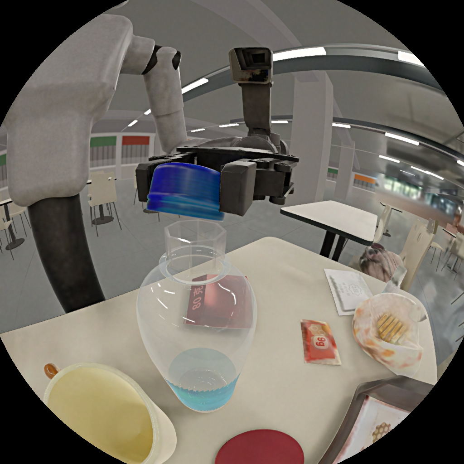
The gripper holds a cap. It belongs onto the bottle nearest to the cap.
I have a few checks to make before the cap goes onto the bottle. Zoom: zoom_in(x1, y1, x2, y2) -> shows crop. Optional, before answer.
zoom_in(130, 130, 260, 260)
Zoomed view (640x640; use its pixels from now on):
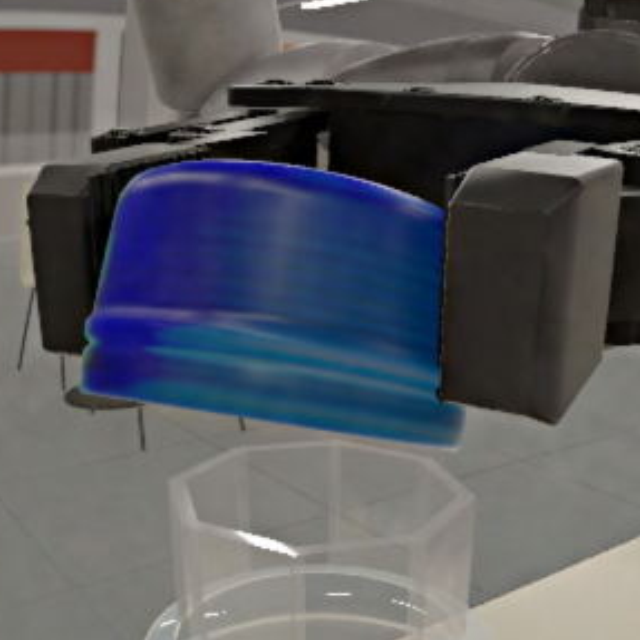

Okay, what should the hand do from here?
Swing the cap's top 9° left and 17° towards the camera, pivoting on its lower end. Shift the cap 4.1 mm right. Then slide it straight on.

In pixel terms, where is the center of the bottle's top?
(318, 487)

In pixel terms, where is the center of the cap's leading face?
(268, 421)

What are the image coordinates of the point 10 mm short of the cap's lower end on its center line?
(289, 299)

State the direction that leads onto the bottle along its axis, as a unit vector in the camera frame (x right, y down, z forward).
[-0.09, 0.93, 0.37]

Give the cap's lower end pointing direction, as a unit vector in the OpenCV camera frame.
[-0.16, 0.99, 0.05]

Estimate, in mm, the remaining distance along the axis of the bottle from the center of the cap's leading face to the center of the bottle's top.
5.9 mm

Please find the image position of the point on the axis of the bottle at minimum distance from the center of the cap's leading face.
(319, 420)

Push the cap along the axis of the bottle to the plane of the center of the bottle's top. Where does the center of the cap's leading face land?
(269, 489)
